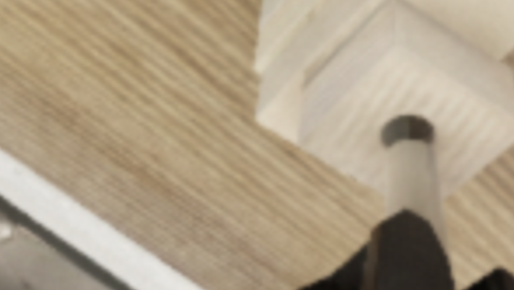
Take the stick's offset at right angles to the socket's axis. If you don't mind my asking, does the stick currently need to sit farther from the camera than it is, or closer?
closer
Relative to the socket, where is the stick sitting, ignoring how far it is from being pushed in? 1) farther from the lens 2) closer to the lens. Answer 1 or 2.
1
